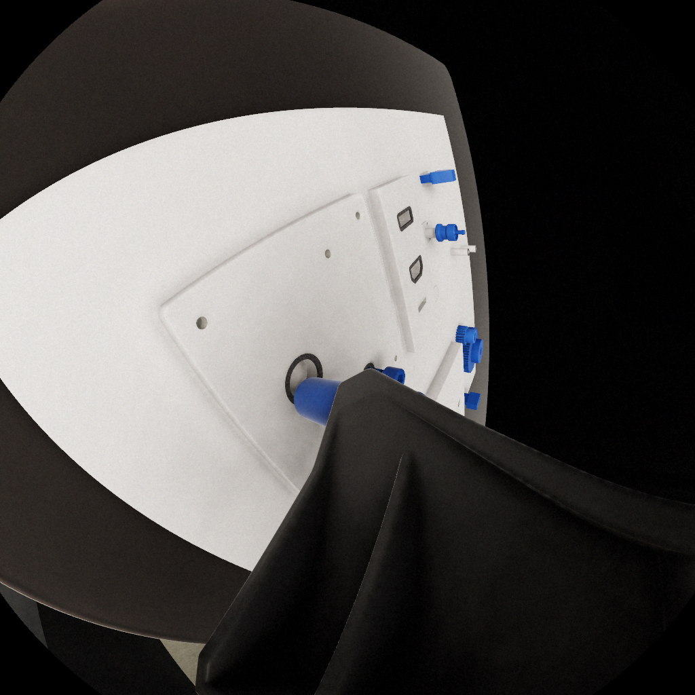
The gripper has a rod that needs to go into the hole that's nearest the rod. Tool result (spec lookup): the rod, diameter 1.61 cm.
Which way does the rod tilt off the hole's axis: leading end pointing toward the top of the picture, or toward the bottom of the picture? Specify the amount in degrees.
down, 2°
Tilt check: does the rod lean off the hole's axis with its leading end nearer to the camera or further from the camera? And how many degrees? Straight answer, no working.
further, 20°
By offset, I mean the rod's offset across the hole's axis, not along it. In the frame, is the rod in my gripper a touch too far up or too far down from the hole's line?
down
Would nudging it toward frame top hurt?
No
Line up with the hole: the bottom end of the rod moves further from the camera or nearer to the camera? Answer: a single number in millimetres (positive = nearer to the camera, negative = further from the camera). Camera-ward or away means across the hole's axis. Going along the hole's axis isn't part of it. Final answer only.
-3.7
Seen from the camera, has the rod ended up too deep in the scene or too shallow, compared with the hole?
Too shallow
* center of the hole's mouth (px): [305, 380]
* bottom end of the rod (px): [312, 398]
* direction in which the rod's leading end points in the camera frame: [-0.58, 0.01, 0.81]
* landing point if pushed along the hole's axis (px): [294, 392]
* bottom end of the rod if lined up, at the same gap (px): [323, 385]
